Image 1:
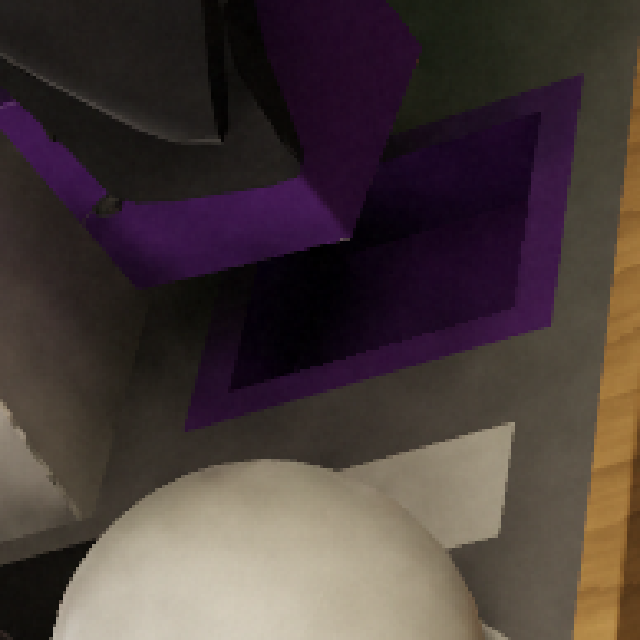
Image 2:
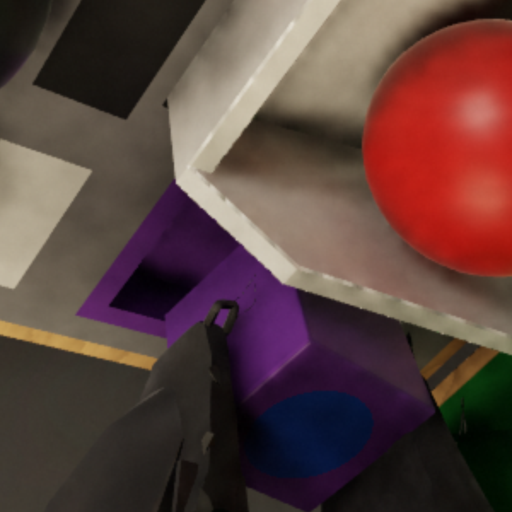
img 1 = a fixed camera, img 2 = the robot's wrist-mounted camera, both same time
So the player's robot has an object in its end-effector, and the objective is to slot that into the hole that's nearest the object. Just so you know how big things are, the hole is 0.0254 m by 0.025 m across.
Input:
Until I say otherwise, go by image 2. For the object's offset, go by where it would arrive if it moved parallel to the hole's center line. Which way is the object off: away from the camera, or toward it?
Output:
toward

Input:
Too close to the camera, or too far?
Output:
Too close.

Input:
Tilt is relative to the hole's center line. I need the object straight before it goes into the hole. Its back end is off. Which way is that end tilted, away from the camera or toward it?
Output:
Toward the camera.

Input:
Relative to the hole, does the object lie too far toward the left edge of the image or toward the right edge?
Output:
It lies too far toward the right edge.

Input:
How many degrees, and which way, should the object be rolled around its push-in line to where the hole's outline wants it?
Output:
11° counterclockwise.

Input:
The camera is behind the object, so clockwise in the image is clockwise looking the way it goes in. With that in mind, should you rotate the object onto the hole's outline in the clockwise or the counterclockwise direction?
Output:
Rotate it in the counterclockwise direction.
